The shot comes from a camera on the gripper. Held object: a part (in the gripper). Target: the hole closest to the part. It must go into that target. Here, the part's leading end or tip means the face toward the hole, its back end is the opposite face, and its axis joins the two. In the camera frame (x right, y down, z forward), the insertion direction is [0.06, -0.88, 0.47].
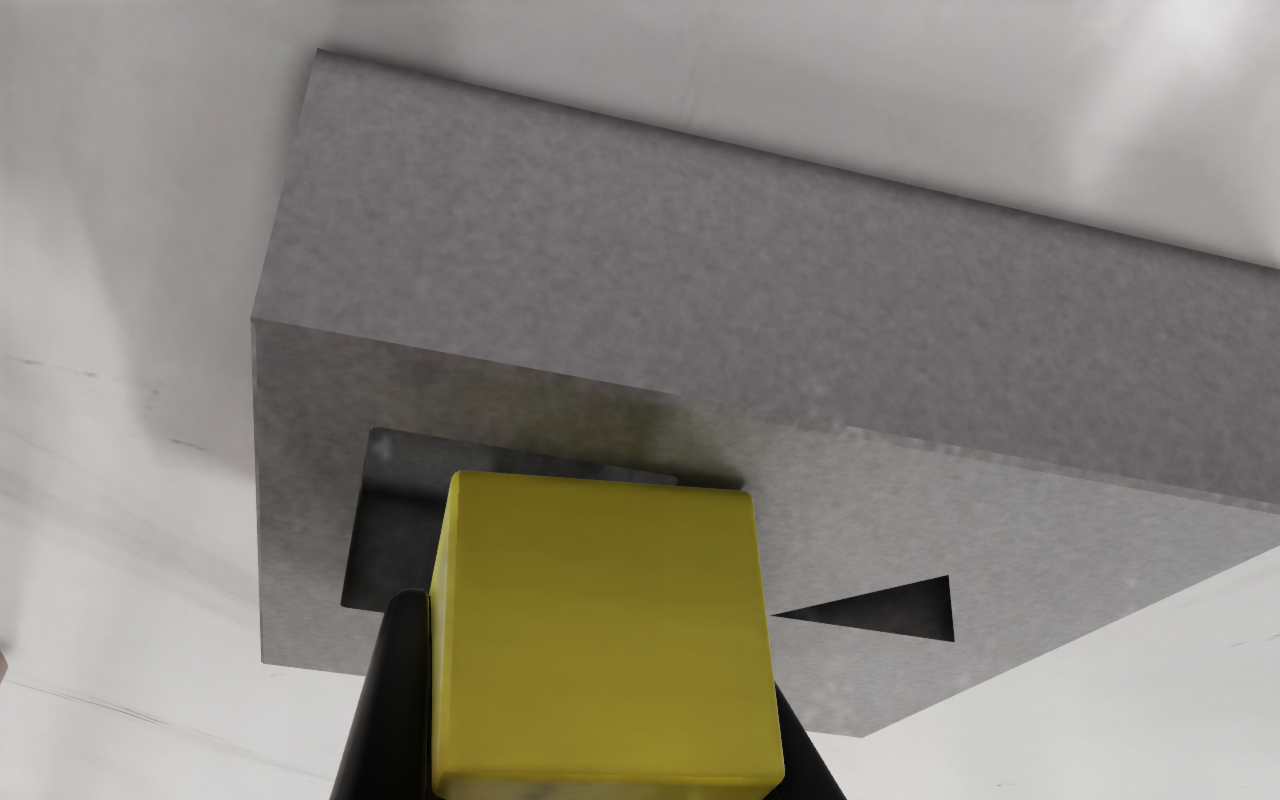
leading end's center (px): [557, 603]
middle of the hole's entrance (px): [483, 552]
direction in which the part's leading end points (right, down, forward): [-0.05, -0.82, 0.56]
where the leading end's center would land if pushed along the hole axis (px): [561, 558]
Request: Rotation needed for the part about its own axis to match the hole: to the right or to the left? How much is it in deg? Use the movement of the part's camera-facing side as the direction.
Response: 2° right
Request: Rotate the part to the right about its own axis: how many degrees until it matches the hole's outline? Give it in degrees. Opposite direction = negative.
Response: 2
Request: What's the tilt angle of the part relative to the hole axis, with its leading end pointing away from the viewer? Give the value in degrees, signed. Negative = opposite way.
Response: 7
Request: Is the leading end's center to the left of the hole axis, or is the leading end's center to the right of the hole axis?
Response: right
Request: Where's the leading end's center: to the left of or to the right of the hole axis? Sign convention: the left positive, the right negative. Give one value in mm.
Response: -9
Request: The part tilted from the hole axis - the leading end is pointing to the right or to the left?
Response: left
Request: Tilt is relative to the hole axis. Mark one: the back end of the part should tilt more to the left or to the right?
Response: left
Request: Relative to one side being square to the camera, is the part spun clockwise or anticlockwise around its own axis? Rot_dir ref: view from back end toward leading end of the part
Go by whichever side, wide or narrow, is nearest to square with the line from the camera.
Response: clockwise
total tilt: 9°
